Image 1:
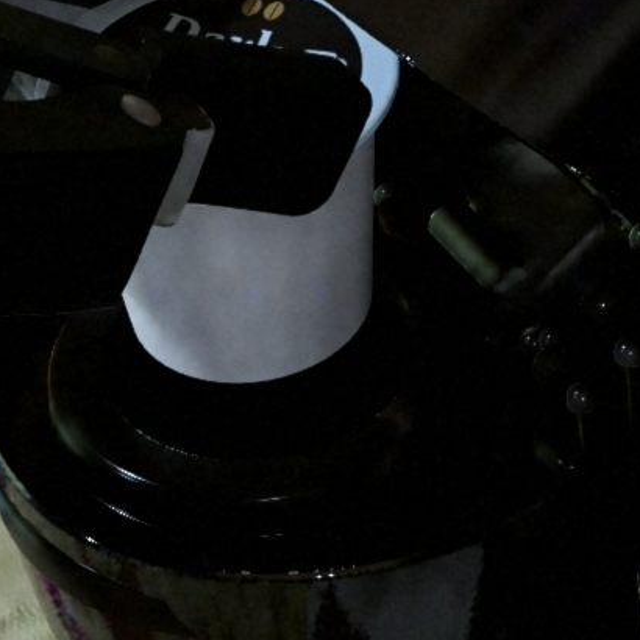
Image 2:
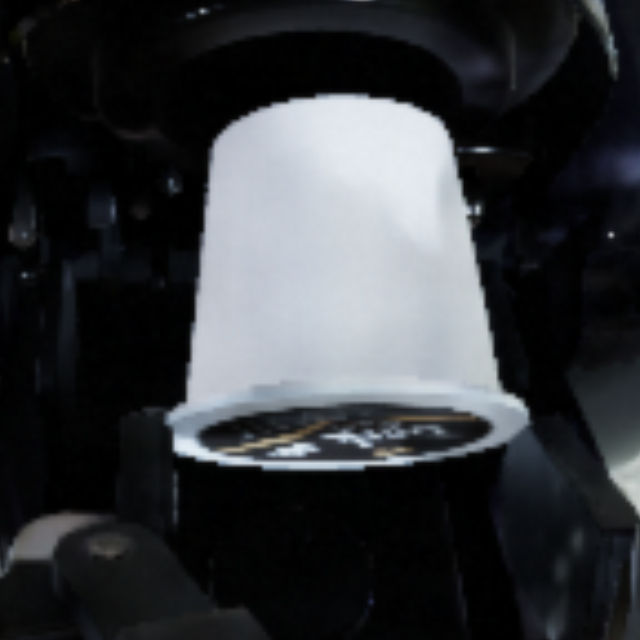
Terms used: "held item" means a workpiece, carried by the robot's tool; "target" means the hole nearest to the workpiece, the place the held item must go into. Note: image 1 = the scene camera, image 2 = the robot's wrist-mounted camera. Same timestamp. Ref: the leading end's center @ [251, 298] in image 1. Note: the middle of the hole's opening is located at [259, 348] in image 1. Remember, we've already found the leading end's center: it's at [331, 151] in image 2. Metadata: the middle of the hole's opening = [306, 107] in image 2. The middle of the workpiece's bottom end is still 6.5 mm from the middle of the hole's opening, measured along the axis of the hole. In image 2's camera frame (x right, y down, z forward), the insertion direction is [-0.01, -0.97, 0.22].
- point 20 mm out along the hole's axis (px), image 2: [313, 232]
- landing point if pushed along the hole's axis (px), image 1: [256, 331]

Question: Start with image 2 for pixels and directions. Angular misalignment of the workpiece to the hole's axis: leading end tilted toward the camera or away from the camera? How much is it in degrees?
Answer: 0°

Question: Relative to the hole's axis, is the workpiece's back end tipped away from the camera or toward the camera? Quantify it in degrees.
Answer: 0°

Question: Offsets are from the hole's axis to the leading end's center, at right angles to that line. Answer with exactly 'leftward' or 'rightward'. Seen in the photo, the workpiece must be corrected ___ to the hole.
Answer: leftward
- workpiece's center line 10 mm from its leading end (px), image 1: [243, 248]
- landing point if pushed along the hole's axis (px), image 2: [328, 112]

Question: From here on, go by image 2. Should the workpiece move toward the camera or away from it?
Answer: toward

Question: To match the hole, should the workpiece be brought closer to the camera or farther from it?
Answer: Closer
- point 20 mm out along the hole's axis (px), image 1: [243, 247]

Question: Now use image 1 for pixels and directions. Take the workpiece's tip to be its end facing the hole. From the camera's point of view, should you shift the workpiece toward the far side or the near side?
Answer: The near side

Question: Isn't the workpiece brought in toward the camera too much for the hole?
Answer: No
